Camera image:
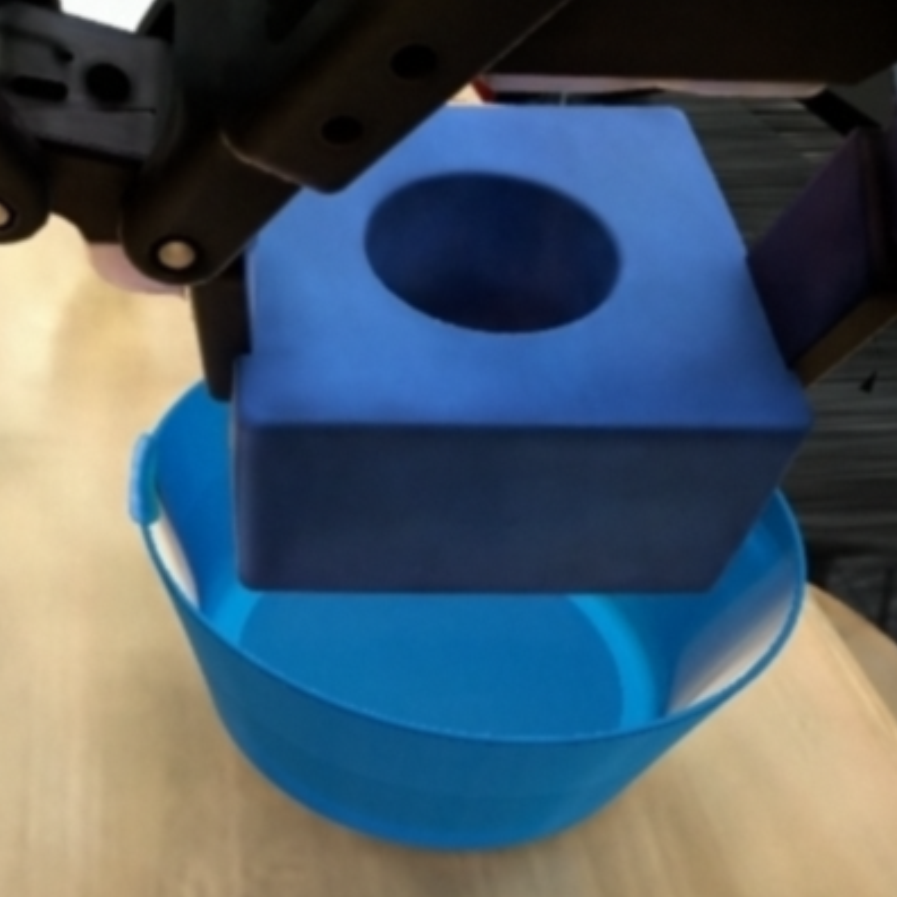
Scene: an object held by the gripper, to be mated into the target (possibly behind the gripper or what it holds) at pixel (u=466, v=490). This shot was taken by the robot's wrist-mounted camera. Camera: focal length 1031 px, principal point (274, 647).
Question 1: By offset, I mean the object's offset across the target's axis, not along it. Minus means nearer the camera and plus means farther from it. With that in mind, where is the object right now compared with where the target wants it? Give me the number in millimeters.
+1.8 mm
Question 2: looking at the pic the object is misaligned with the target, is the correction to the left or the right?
to the right
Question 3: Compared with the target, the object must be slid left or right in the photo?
Right
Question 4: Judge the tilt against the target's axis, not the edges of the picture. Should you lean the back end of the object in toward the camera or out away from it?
away
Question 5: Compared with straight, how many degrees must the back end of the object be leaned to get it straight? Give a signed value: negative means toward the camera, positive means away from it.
+10°
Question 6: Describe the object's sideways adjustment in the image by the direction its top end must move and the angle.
Left, 2°
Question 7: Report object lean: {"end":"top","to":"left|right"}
{"end":"top","to":"right"}
